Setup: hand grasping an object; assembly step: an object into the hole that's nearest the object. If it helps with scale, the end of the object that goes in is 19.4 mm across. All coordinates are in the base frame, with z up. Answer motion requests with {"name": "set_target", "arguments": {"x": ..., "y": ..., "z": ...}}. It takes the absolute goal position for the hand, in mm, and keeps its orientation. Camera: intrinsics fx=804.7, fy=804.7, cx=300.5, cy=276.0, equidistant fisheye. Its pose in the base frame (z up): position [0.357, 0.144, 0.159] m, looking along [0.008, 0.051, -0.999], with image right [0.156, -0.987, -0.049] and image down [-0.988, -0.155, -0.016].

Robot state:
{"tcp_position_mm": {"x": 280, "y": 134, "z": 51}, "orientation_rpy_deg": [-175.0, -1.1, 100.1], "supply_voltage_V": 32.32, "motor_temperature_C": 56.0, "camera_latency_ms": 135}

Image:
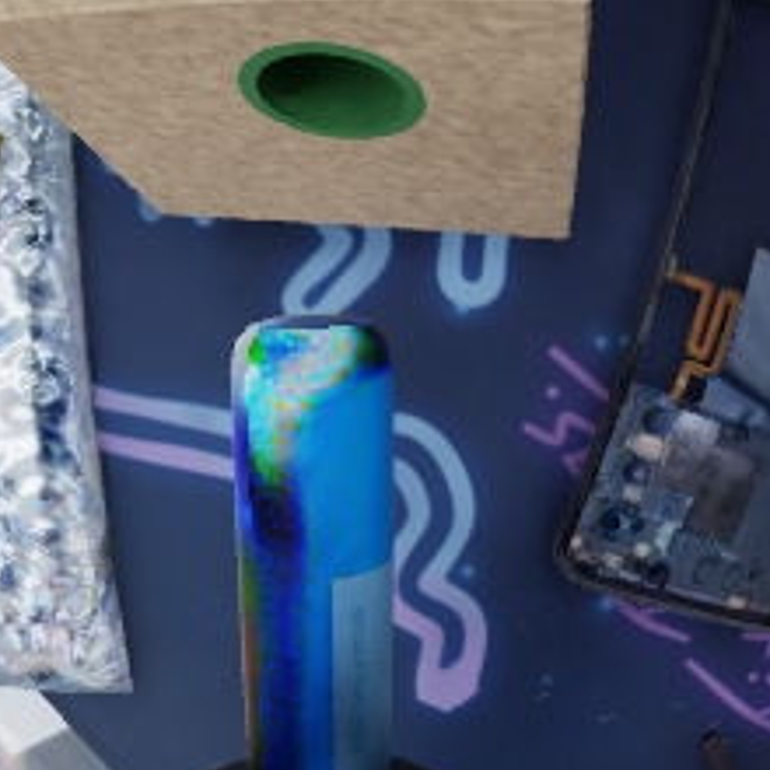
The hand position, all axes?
{"x": 280, "y": 134, "z": 51}

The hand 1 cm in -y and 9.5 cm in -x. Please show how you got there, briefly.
Now at {"x": 280, "y": 134, "z": 51}
Move by {"x": -95, "y": -10, "z": 0}
x: 280 - 95 = 185
y: 134 - 10 = 124
z: 51 + 0 = 51
Answer: {"name": "set_target", "arguments": {"x": 185, "y": 124, "z": 51}}
